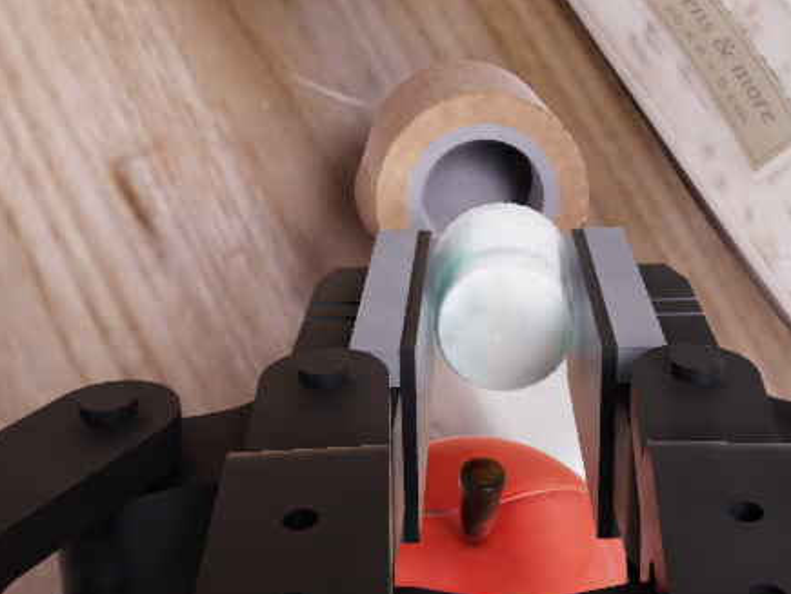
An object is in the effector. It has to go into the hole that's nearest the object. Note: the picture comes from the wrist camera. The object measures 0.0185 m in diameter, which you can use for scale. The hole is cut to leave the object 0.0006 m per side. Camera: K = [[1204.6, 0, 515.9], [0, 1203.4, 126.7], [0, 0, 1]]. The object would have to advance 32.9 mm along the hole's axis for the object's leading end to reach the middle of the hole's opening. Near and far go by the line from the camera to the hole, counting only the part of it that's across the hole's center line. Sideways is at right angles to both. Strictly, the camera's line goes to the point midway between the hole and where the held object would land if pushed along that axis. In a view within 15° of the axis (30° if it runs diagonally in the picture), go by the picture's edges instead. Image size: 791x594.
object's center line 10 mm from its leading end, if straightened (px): (512, 295)
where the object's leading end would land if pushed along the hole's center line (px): (473, 201)

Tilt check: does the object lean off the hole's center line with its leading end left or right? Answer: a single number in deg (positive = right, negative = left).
+7

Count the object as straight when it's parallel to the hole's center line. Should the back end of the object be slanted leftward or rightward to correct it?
It should be slanted rightward.
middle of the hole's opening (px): (482, 199)
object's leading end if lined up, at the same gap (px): (512, 267)
